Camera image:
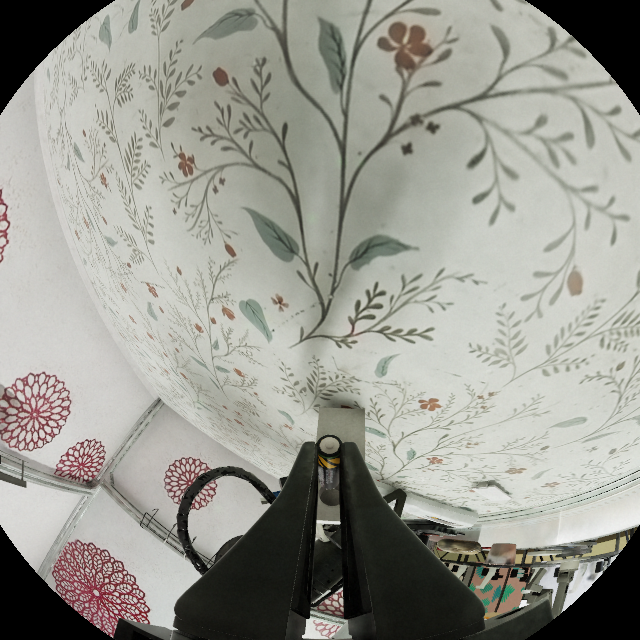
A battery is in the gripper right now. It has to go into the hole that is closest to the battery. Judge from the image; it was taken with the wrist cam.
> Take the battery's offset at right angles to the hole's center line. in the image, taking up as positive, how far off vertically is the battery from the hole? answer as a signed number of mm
+4.0 mm

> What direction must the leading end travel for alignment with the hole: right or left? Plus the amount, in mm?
2.0 mm right

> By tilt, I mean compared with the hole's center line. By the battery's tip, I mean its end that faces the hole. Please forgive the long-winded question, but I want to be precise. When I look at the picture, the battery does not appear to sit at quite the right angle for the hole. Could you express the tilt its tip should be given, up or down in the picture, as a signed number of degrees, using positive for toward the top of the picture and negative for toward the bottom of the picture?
+7°

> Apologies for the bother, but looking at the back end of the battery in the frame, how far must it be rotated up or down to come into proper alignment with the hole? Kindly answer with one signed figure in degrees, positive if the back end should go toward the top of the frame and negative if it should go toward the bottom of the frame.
-7°

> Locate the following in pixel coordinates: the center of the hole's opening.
(332, 493)

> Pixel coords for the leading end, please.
(329, 480)

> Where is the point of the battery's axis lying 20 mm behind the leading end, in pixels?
(329, 467)

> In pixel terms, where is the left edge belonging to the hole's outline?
(318, 493)

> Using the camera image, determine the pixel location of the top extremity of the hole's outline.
(332, 481)

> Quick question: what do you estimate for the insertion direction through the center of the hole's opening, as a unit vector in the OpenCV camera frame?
[0.02, 0.73, 0.69]

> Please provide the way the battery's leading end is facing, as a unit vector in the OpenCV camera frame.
[0.03, 0.81, 0.59]

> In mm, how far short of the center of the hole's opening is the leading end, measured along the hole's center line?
Hard to tell from nearly end-on: about 17 to 35 mm. A side view would help.

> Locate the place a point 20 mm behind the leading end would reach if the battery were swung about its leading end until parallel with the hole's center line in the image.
(329, 472)

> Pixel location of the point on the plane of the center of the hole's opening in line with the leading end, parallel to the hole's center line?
(328, 487)
